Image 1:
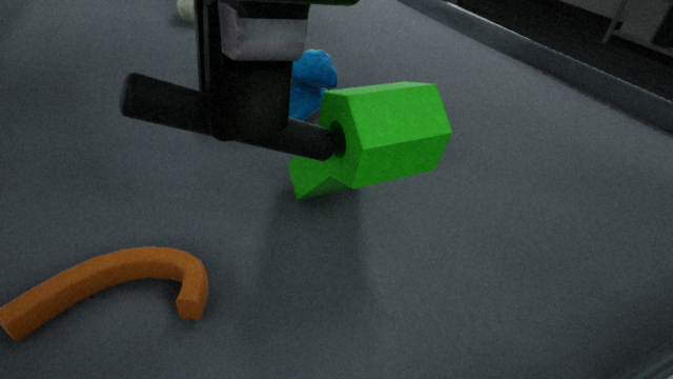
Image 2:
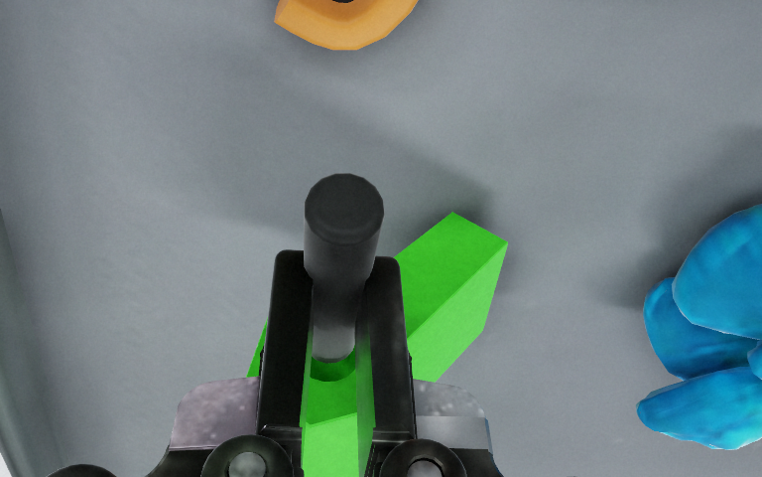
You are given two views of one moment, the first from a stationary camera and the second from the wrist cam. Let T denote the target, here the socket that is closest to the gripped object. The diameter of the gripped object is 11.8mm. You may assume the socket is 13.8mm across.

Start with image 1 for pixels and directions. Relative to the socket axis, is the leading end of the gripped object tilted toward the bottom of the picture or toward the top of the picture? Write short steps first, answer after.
Leading end at (328, 145)
50 mm back along its center line: (191, 110)
If it were straight, that would be at (185, 171)
The difference has a component of 56.8 px toward the top of the picture
At about 3.37 px/mm, that's 56.8 / 3.37 = 16.9 mm
Its rear end leans asin(16.9 / 50) = 20° that way, so its leading end points toward the bottom of the picture
Answer: down
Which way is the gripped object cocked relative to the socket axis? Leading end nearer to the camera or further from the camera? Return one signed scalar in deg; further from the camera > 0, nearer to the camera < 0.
+15
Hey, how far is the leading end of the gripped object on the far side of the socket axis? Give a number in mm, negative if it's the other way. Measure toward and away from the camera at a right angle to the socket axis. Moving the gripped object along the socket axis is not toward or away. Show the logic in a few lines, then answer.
Image 1: leading end at (328, 145), socket at (337, 139)
Image 2: leading end at (329, 340), socket at (327, 357)
Let g be the gap along the axis, d the offset away from image 1's camera, and s the offset downward in image 1
s ≈ 1.8 mm
In image 1 it looks 3.6 mm out along the axis: 0.91 g + 0.42 d = 3.6
In image 2 it looks 0.0 mm across the axis (right is positive): 0.79 d - 0.61 s = 0.0
Solving: g = 3.3 mm, d = 1.4 mm
Answer: +1.4
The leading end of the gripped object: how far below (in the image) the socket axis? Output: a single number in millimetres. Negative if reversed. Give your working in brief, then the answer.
Leading end at (328, 145), socket at (337, 139)
Gap along the axis ≈ 3.3 mm
Pushed straight in, it lands at (336, 144)
Its miss has a component of 4.9 px toward the bottom of the picture
Scale that way ≈ 2.75 px/mm
Offset = 4.9 / 2.75 = 1.8 mm
Answer: +1.8
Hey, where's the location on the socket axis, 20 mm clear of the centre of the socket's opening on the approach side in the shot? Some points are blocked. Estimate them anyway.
(285, 148)
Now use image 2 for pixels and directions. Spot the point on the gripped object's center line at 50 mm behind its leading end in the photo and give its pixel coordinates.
(339, 252)
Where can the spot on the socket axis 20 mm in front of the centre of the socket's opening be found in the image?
(333, 295)
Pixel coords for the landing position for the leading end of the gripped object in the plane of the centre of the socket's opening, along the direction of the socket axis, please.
(328, 349)
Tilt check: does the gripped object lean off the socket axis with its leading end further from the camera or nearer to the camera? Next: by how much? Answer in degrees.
further, 25°
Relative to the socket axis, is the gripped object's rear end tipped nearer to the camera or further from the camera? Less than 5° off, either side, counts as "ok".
nearer
